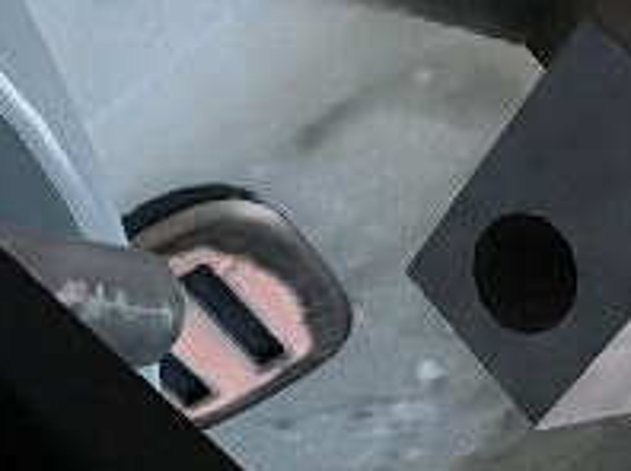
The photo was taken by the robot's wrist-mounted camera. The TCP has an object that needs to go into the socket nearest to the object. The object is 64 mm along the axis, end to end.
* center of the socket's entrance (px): [522, 273]
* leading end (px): [154, 311]
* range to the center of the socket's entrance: 10.2 cm
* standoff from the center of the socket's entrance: 34.4 mm
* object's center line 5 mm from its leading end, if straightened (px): [87, 318]
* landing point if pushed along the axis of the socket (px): [522, 273]

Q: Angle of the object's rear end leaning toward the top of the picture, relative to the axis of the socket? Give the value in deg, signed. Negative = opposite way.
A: 10

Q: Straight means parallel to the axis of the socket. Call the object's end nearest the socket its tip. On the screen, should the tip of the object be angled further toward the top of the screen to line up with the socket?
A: Yes

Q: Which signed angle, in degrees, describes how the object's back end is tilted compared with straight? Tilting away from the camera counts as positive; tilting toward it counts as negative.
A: -11°

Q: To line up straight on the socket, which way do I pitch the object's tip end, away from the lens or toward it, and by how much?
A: Toward the lens, 11°
